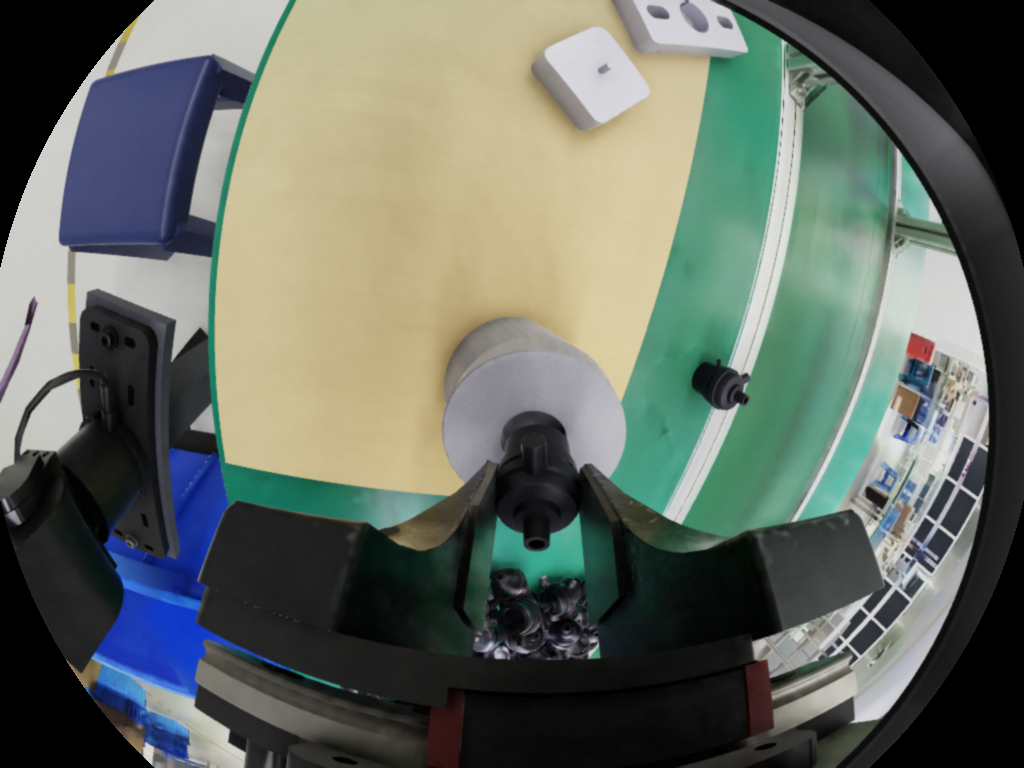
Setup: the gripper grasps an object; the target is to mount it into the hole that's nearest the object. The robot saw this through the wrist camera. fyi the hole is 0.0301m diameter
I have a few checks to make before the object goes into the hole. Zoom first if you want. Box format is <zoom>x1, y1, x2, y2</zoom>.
<zoom>400, 360, 630, 590</zoom>
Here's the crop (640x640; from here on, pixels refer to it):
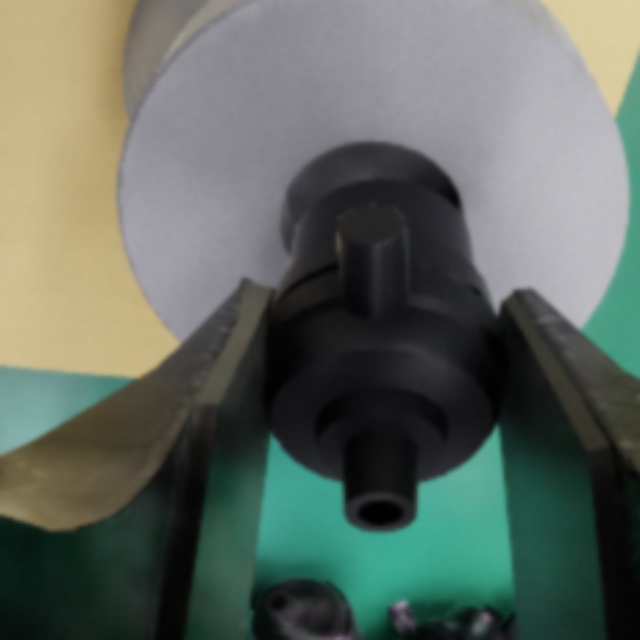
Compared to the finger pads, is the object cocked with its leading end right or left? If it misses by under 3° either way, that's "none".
none
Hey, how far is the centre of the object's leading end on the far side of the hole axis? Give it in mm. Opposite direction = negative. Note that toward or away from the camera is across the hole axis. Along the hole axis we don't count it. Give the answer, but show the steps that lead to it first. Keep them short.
Leading end at [382, 250], hole at [371, 225]
Gap along the axis ≈ 4.8 mm
Pushed straight in, it lands at [382, 235]
Its miss has a component of 9.6 px to the far side
Scale that way ≈ 5.3 px/mm
Offset = 9.6 / 5.3 = 1.8 mm
So: 1.8
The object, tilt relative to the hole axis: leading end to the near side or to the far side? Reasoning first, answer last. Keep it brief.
Leading end at [382, 250]
50 mm back along its center line: [380, 510]
If it were straight, that would be at [377, 465]
The difference has a component of 48.7 px to the far side
At about 5.78 px/mm, that's 48.7 / 5.78 = 8.4 mm
Its tail end leans asin(8.4 / 50) = 10° that way, so its leading end points to the near side
So: Near side
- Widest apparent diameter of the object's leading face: 178 px
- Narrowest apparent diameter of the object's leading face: 135 px
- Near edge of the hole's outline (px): [373, 141]
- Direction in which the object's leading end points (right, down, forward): [0.06, -0.50, 0.86]
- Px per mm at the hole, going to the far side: 5.3
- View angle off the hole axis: 30°
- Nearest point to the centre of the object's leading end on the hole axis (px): [371, 240]
